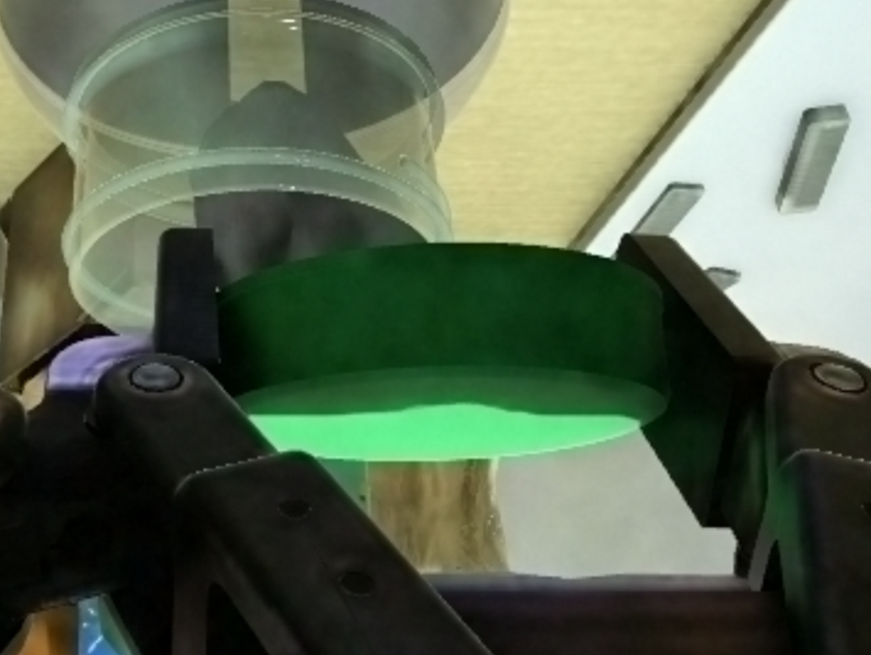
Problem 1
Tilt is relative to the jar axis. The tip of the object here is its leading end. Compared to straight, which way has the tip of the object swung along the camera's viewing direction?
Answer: Toward the camera
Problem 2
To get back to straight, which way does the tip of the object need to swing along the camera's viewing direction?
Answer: Away from the camera
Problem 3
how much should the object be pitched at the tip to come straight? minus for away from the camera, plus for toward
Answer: -9°
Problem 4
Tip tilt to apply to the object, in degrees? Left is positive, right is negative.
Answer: +2°
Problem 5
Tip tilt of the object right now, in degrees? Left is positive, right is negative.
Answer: -2°
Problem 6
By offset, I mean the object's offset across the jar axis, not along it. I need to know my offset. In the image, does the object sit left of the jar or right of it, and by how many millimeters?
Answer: Right of it, 22.0 mm
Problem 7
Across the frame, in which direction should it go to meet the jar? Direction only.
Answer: left
